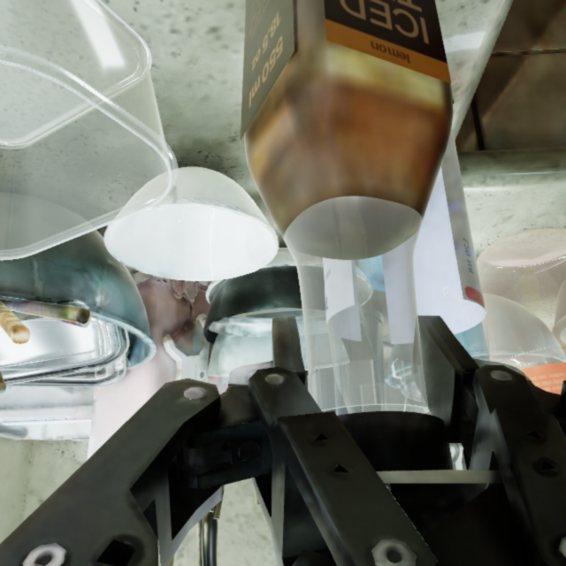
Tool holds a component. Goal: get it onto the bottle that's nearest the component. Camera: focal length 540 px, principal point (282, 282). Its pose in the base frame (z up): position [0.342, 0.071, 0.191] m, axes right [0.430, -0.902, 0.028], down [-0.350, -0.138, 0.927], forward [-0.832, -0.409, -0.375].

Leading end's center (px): (369, 430)
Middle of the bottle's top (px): (368, 413)
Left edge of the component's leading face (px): (295, 434)
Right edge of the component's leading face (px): (446, 425)
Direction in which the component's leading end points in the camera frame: [-0.03, -0.88, 0.47]
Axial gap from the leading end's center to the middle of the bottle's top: 5.9 mm
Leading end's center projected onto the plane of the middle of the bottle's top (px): (367, 408)

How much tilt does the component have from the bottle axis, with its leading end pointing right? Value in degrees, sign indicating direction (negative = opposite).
-1

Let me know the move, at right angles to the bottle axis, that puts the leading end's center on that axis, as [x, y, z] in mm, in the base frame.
[-8.7, -6.4, 0.0]

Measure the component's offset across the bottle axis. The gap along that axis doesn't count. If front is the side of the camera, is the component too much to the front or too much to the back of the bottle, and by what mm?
Too much to the front, 10.8 mm.

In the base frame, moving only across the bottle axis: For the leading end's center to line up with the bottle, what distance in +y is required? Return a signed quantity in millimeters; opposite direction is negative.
-6.4

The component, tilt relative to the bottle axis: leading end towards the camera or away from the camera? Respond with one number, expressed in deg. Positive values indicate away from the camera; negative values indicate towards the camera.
6

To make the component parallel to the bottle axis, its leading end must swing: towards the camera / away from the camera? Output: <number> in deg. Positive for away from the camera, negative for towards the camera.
-6

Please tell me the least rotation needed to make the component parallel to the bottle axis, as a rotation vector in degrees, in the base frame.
[3, -5, 0]

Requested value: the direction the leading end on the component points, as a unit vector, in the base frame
[-0.09, -0.05, -0.99]
